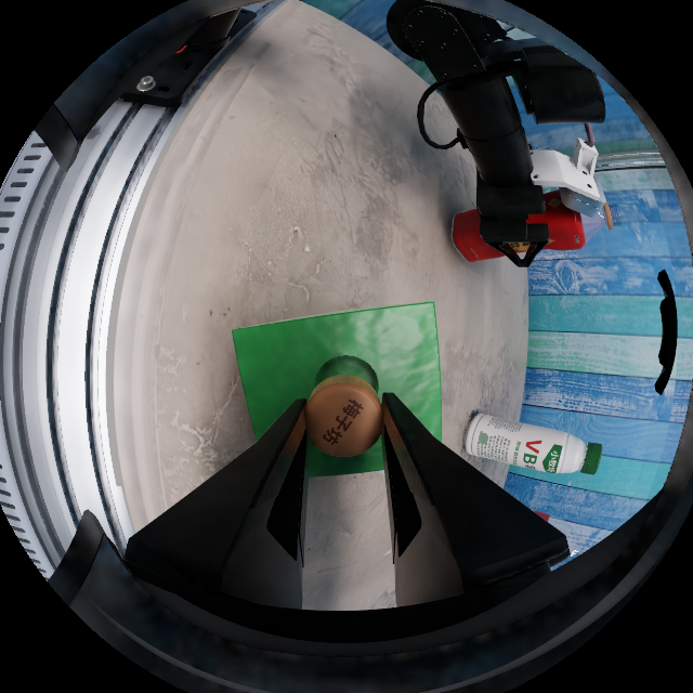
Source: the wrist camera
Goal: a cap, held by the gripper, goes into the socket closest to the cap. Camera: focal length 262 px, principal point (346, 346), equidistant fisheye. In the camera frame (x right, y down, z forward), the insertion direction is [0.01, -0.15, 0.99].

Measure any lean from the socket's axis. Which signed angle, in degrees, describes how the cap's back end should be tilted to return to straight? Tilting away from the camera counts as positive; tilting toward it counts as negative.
+4°
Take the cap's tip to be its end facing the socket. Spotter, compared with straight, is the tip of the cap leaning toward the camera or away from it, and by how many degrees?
Away from the camera, 4°
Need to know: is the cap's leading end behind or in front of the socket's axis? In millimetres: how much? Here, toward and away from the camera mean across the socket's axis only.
2.3 mm behind
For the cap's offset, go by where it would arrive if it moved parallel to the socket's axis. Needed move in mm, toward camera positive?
2.3 mm
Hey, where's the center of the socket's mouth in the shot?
(346, 387)
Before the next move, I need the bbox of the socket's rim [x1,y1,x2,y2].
[314, 355, 378, 416]
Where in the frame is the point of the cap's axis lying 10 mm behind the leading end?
(343, 418)
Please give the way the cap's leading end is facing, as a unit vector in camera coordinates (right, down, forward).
[0.01, -0.09, 1.00]
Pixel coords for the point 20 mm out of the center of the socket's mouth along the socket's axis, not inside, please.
(345, 401)
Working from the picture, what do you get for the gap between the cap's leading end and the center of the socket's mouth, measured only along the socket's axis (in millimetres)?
23.8
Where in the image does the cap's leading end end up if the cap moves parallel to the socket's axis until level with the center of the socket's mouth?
(345, 391)
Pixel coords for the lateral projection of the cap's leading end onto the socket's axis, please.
(345, 404)
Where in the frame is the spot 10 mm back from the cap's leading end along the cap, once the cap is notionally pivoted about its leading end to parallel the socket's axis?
(343, 419)
